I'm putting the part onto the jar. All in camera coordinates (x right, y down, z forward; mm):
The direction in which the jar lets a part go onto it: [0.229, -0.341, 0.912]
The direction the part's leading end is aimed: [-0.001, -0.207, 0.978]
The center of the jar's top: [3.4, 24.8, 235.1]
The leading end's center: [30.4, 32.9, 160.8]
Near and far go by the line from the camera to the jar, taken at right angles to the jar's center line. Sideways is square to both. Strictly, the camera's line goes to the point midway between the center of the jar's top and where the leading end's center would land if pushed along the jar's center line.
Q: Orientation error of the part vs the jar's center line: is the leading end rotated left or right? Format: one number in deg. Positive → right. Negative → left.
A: -11
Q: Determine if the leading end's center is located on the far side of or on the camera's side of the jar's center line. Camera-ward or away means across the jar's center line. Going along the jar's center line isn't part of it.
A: Camera's side
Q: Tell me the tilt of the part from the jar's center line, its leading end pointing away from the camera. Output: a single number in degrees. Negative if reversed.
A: 12
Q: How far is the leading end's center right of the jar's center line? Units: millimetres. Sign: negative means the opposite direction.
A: 37.2
